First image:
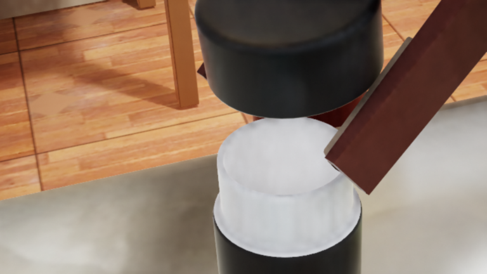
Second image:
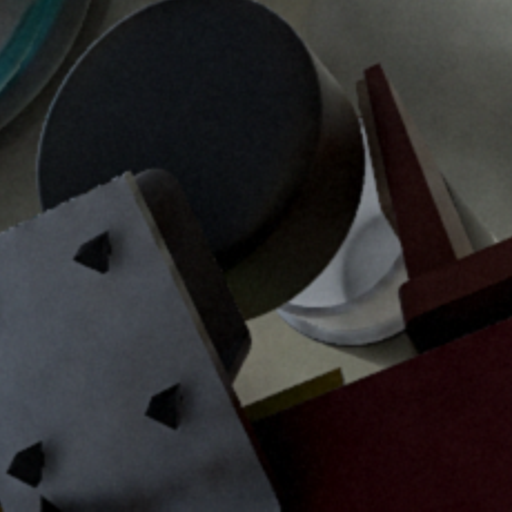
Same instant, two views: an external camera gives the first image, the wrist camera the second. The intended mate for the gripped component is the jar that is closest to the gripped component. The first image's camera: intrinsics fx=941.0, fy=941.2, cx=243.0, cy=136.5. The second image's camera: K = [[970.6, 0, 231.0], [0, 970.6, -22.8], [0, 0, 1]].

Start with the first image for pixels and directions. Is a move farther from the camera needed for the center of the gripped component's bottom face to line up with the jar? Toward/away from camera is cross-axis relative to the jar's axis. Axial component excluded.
yes

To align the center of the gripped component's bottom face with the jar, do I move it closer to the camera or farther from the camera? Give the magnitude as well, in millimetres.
3.1 mm farther

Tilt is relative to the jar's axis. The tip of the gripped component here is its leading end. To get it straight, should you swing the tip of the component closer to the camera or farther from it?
closer

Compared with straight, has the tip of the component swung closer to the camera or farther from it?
farther

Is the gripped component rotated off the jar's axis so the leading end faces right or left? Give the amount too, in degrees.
4° right

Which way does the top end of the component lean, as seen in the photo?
Left

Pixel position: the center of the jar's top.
(284, 153)

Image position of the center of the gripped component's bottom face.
(294, 63)

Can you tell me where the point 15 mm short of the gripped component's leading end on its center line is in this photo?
(288, 18)

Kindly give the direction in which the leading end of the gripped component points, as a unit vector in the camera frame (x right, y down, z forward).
[0.14, 0.76, 0.63]

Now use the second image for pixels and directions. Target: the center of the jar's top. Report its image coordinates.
(317, 208)

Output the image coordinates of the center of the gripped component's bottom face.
(228, 177)

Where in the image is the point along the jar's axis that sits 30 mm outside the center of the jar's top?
(260, 167)

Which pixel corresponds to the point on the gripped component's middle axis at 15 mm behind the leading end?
(189, 144)

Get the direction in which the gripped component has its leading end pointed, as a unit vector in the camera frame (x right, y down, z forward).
[0.43, 0.51, 0.75]

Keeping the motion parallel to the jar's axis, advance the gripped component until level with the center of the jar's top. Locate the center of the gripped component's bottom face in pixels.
(297, 222)

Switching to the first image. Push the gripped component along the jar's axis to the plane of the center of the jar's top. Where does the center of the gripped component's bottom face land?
(297, 159)
